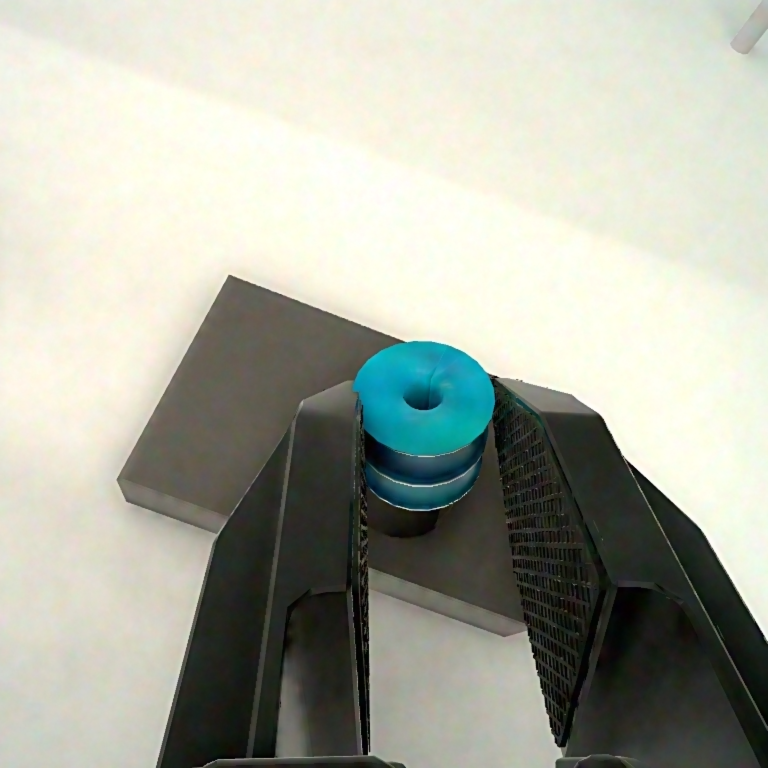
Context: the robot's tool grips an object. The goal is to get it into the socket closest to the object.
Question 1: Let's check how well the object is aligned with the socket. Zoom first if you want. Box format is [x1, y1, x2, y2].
[240, 320, 510, 590]
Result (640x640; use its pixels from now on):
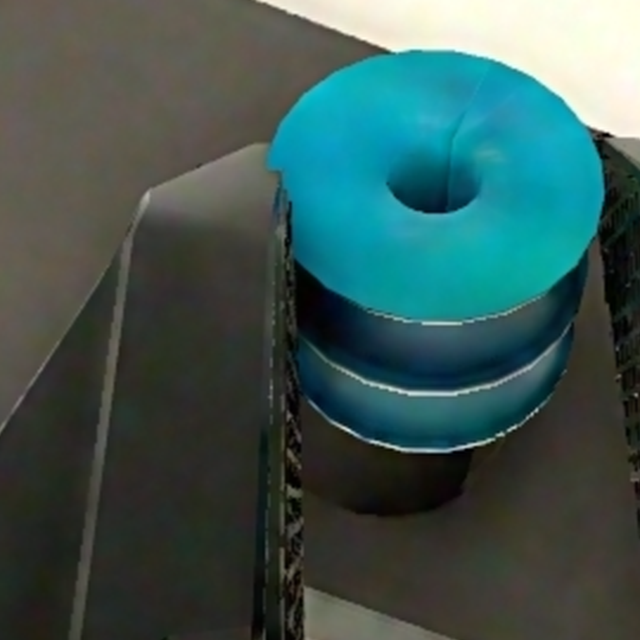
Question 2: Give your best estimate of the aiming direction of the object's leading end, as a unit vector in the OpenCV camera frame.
[0.00, 0.62, 0.78]
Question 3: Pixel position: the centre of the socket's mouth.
x=379, y=378
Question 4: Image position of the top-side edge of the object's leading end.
x=419, y=199
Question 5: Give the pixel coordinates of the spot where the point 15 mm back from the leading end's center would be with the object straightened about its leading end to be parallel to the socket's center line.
x=489, y=229
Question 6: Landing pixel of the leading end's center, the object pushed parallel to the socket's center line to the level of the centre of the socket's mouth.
x=379, y=378
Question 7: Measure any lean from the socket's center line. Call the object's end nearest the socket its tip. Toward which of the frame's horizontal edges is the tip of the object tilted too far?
Toward the bottom edge
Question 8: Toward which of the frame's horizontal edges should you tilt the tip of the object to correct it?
Toward the top edge
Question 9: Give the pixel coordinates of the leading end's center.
x=423, y=318
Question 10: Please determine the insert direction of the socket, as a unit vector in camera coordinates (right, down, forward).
[-0.22, 0.45, 0.86]
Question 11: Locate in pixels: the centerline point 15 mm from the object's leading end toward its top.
x=433, y=187
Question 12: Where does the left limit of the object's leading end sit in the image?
x=275, y=323
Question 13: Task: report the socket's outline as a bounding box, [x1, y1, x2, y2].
[242, 249, 512, 517]
